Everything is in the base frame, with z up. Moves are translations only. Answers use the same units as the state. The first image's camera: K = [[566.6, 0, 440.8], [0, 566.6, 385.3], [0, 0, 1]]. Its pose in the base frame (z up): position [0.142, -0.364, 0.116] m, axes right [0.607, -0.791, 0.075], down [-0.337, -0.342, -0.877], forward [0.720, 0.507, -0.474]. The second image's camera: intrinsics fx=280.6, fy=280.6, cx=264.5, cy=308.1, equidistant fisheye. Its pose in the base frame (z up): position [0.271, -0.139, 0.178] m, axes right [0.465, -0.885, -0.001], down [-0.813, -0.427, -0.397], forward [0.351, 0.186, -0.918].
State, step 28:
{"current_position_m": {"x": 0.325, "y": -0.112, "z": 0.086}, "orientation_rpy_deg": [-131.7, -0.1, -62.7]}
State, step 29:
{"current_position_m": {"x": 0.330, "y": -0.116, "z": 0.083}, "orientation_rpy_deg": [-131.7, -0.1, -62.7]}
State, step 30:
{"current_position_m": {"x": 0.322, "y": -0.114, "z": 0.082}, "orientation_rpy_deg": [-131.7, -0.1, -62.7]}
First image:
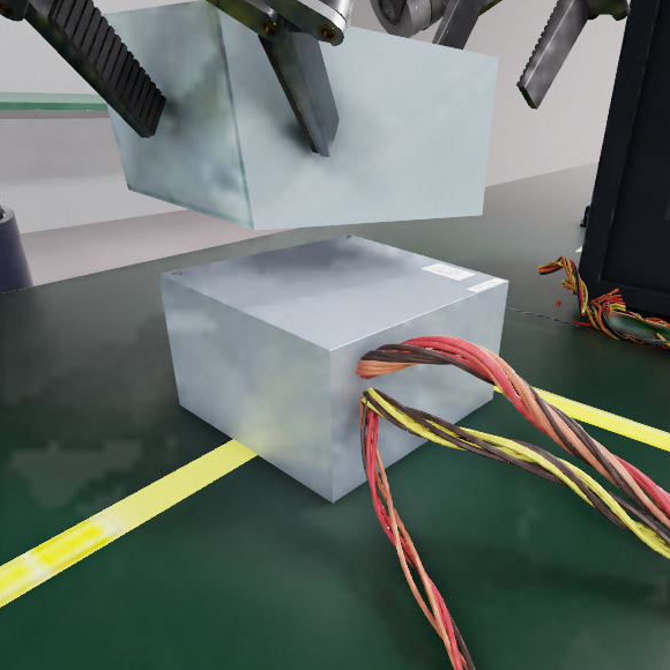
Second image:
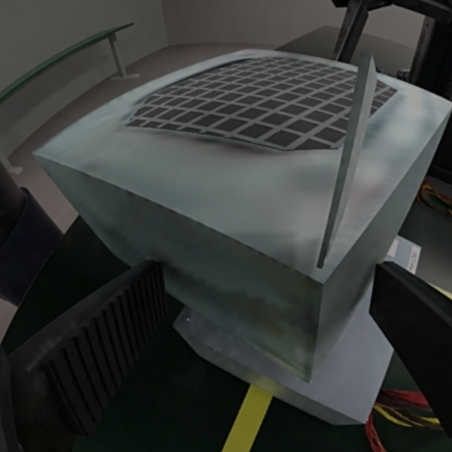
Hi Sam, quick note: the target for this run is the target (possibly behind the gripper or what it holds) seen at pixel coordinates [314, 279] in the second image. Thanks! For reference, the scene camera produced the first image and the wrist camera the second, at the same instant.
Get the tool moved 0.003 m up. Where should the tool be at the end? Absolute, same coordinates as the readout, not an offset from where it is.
{"x": 0.322, "y": -0.114, "z": 0.085}
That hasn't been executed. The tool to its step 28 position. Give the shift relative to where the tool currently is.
{"x": 0.003, "y": 0.002, "z": 0.004}
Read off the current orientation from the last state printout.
[-131.7, -0.1, -62.7]
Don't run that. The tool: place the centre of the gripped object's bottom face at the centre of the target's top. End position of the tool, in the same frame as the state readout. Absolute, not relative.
{"x": 0.314, "y": -0.152, "z": 0.046}
